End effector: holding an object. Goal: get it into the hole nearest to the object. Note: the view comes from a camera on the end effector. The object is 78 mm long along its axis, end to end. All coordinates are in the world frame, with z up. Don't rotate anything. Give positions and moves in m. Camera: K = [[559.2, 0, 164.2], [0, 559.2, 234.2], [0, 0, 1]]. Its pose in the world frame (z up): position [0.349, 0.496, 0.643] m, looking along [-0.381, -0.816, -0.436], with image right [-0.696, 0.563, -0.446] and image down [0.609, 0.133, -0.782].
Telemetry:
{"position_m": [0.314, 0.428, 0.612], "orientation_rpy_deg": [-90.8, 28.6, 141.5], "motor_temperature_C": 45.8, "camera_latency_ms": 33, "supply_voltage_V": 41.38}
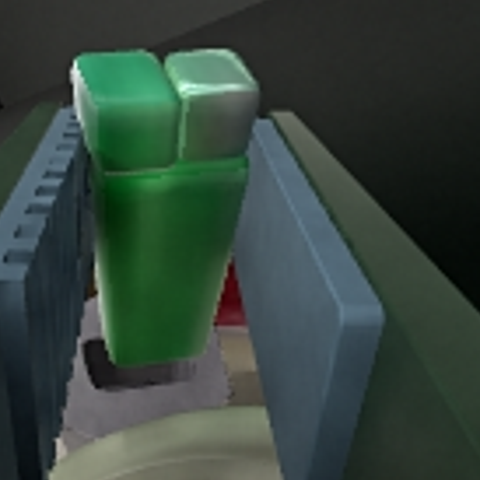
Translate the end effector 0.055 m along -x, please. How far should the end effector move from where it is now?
[-0.055, 0.000, 0.000]
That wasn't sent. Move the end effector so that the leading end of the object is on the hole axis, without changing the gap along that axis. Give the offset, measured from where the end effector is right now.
[0.004, -0.001, 0.001]
